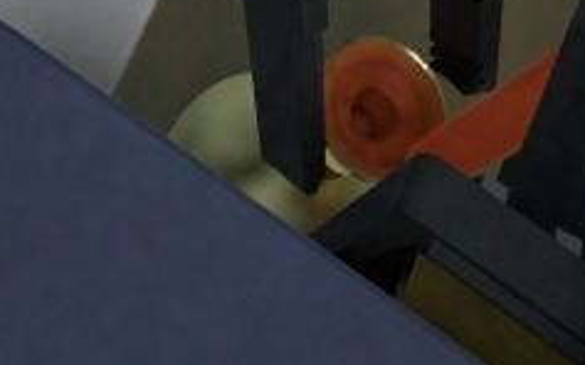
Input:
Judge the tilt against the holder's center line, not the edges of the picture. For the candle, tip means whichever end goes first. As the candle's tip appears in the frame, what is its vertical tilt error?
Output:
Tip tilted down
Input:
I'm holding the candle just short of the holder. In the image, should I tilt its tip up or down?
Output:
Up
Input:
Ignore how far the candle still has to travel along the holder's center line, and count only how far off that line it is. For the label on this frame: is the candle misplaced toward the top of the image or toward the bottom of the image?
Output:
Bottom
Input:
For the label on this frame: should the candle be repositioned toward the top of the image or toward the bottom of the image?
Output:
Top
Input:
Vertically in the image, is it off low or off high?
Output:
Low
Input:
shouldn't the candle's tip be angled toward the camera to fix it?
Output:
yes
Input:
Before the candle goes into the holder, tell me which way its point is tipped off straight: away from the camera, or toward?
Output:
Away
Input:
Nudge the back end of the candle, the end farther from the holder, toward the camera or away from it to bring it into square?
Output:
Away from it
